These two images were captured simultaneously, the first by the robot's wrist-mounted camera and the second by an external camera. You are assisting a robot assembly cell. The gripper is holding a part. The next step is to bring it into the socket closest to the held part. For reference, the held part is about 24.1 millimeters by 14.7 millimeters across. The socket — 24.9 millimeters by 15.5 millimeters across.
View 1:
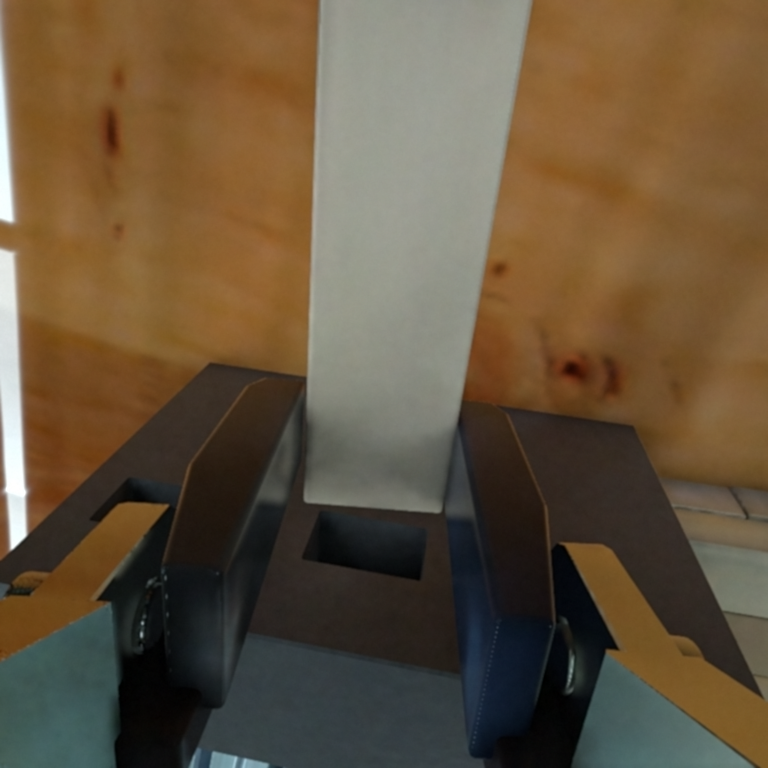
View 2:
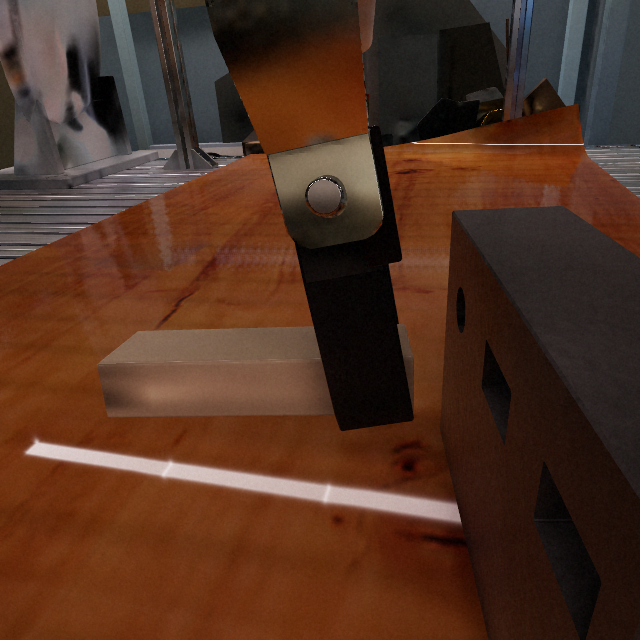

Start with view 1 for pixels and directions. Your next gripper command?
Twist the part 8° clockwise, as seen from its tail end. Move the part 6.9 mm farther from the camera. Then push it straight in.
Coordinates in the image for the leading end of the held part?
(373, 483)
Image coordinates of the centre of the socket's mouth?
(367, 543)
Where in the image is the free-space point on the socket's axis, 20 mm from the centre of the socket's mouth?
(374, 467)
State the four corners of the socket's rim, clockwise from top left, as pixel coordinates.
(320, 510), (428, 528), (421, 581), (300, 559)
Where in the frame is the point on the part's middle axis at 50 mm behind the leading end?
(402, 203)
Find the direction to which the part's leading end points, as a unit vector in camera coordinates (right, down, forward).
[-0.09, 0.88, 0.46]
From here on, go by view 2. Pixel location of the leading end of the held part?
(409, 366)
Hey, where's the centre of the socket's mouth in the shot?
(494, 389)
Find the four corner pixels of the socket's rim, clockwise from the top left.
(486, 338), (511, 392), (504, 446), (481, 387)
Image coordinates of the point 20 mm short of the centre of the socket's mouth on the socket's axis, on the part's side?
(414, 390)
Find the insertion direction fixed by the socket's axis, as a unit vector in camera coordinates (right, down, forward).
[1.00, -0.03, -0.08]
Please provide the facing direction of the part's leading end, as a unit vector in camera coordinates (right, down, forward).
[1.00, -0.03, -0.09]
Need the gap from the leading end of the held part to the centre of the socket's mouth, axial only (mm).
21.4 mm
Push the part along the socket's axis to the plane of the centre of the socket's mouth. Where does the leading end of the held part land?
(496, 364)
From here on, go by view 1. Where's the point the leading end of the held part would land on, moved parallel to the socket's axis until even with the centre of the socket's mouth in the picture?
(365, 567)
